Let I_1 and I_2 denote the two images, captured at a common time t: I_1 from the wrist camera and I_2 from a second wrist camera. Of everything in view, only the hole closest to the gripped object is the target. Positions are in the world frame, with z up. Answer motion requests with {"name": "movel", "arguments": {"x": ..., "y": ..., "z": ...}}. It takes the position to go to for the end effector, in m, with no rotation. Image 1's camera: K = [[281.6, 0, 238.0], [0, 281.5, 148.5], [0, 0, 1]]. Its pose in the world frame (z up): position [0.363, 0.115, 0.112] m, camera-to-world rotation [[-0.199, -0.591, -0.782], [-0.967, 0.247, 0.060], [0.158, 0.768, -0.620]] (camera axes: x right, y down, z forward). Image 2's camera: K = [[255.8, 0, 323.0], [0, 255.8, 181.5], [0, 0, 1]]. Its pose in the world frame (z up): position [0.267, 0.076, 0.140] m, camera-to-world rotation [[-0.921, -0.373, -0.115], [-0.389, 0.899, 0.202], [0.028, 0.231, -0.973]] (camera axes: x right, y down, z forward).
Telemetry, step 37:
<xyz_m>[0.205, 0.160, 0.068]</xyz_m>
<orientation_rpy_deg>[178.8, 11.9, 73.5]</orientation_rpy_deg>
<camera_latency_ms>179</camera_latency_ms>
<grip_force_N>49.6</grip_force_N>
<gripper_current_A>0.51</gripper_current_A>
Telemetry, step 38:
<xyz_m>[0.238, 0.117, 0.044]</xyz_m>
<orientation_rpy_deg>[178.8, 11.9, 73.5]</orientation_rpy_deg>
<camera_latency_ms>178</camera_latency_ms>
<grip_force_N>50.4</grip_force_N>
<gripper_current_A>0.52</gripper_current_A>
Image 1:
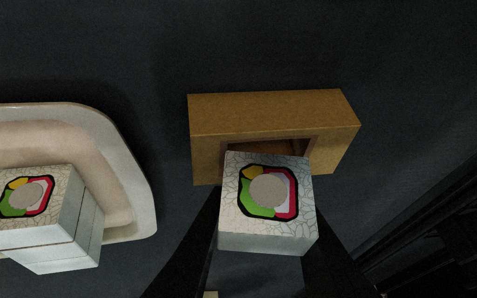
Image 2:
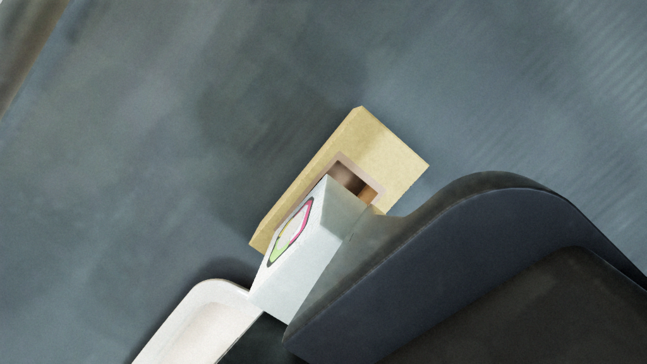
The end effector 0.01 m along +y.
{"name": "movel", "arguments": {"x": 0.238, "y": 0.127, "z": 0.044}}
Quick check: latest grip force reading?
50.4 N
